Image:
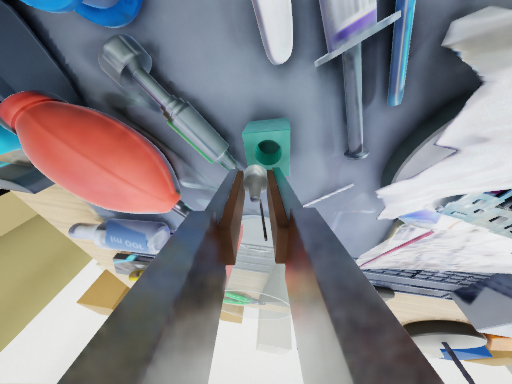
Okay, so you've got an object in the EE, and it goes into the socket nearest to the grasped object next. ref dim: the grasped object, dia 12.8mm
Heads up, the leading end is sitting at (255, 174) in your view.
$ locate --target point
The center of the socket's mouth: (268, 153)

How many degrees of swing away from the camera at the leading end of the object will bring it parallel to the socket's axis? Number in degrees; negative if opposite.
1
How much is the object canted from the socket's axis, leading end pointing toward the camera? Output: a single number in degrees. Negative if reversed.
1
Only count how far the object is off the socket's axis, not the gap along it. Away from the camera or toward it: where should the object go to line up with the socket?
Toward it
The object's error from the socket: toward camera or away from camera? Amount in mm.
Away from camera, 7 mm.
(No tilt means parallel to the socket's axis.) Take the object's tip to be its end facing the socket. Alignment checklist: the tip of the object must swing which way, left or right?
right
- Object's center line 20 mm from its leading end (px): (254, 199)
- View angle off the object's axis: 34 degrees
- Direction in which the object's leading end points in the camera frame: [0.02, -0.64, 0.77]
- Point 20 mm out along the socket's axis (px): (265, 170)
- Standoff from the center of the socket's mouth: 15 mm
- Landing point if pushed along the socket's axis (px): (258, 162)
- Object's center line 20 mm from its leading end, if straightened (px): (250, 198)
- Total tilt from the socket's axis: 6 degrees
